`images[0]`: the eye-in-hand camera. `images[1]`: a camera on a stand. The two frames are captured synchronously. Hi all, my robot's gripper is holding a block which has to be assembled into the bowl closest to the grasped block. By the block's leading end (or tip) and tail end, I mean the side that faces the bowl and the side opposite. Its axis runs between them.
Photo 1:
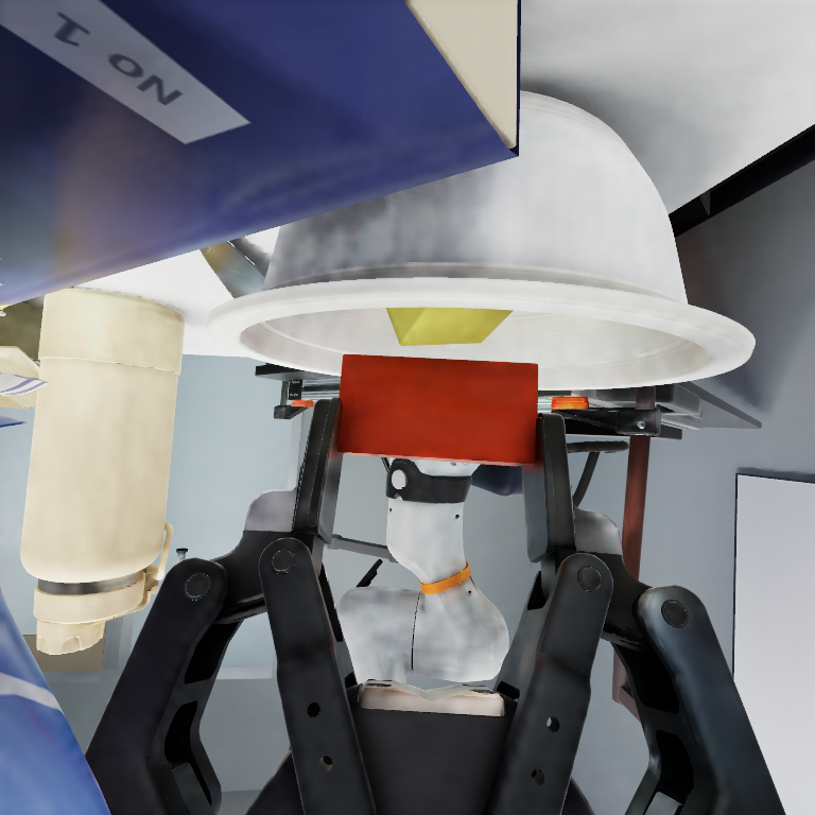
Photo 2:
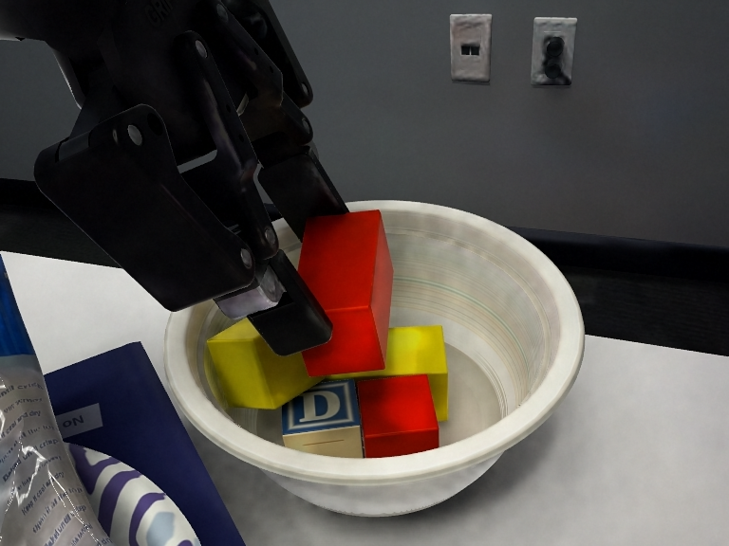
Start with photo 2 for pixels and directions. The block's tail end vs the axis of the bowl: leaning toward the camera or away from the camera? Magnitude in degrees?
1° away
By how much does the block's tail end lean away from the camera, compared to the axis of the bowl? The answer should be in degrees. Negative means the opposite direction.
1
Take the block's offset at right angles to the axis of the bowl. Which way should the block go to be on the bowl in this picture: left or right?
right
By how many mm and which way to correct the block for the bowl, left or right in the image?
6.9 mm right
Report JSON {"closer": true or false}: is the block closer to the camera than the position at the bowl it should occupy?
{"closer": true}
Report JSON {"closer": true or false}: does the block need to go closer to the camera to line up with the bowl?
{"closer": false}
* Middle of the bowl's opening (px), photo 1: [459, 363]
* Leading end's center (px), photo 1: [438, 368]
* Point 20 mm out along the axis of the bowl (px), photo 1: [456, 423]
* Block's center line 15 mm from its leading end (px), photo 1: [435, 413]
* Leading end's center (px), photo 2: [354, 320]
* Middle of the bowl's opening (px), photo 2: [371, 313]
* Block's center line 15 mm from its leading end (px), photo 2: [347, 289]
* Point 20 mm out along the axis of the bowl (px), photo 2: [368, 272]
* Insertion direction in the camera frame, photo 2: [0.06, 0.79, 0.61]
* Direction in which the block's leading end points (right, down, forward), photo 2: [0.16, 0.78, 0.60]
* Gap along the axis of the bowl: 2.8 mm
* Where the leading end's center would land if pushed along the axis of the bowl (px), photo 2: [354, 326]
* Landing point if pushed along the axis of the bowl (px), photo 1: [439, 359]
